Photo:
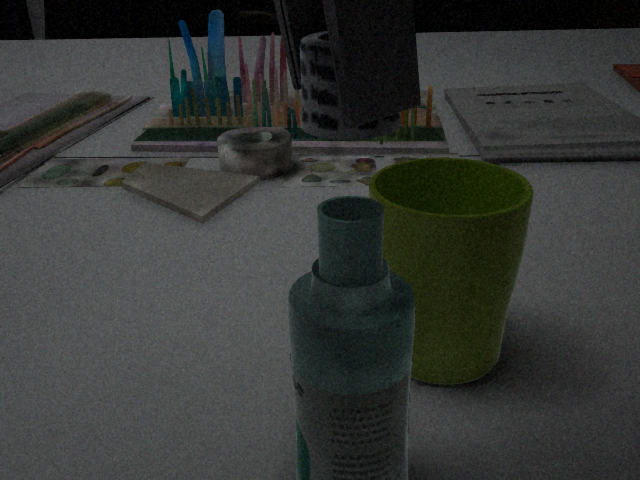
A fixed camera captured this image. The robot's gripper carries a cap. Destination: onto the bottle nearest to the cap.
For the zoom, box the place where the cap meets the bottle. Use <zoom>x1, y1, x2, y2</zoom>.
<zoom>260, 60, 440, 240</zoom>
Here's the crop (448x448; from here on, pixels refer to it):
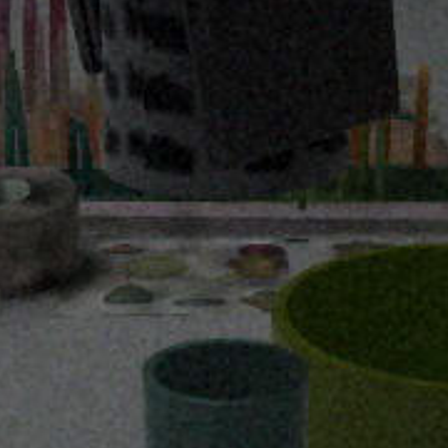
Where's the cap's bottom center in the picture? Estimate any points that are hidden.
[226, 159]
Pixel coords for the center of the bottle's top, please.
[224, 369]
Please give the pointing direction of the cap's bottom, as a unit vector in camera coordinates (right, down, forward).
[0.04, 0.89, 0.46]
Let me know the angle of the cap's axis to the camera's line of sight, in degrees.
73
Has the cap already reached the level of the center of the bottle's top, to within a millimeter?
No
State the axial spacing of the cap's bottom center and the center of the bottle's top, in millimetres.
27.2
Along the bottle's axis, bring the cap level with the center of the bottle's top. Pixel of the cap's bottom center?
[227, 384]
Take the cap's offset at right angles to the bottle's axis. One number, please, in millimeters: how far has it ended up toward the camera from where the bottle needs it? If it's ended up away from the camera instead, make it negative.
+4.2 mm
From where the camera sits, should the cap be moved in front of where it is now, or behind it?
behind
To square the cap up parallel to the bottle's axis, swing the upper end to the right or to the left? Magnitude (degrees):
1° right
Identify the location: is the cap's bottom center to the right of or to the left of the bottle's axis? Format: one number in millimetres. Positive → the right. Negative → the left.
0.3
